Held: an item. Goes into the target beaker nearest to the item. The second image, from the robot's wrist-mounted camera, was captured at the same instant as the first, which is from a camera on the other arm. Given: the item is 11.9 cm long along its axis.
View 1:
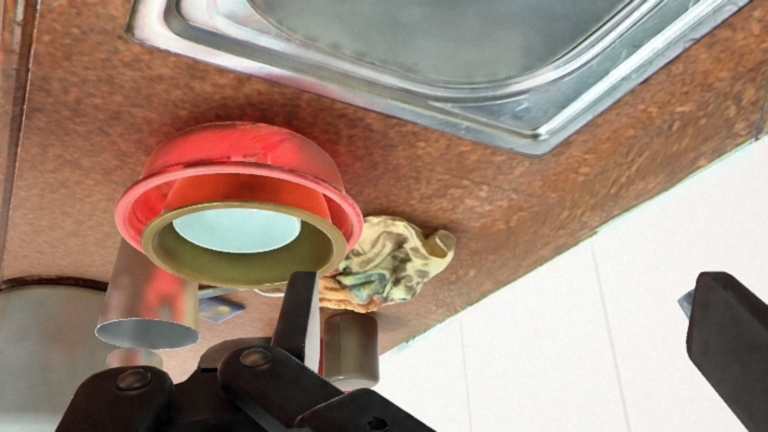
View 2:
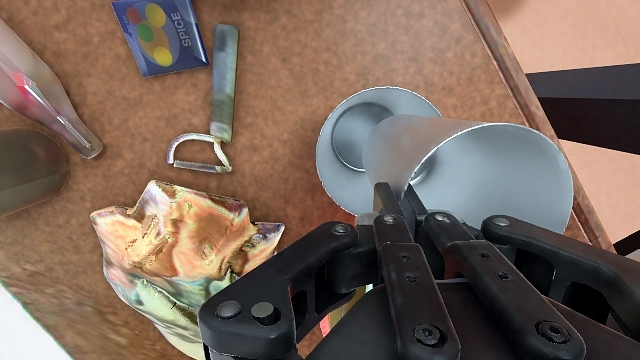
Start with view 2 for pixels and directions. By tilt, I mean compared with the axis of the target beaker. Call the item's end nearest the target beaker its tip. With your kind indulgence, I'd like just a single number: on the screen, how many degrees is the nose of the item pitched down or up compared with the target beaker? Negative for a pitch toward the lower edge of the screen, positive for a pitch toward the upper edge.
+3.9°
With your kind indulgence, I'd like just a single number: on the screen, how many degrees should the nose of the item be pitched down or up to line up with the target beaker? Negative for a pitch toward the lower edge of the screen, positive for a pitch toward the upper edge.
-3.9°
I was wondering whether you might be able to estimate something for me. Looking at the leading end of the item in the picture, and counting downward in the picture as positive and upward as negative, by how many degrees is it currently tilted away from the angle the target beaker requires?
-3.9°
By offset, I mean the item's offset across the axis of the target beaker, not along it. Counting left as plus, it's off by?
-7.2 mm
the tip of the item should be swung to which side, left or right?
right
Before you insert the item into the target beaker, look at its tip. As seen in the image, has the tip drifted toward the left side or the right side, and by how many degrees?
The left side, 6.7 degrees
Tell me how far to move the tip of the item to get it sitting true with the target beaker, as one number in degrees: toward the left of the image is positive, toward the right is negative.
-6.7°
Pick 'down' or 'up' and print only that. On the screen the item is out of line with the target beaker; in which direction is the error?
up
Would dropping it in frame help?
Yes
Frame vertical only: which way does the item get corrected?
Toward the bottom
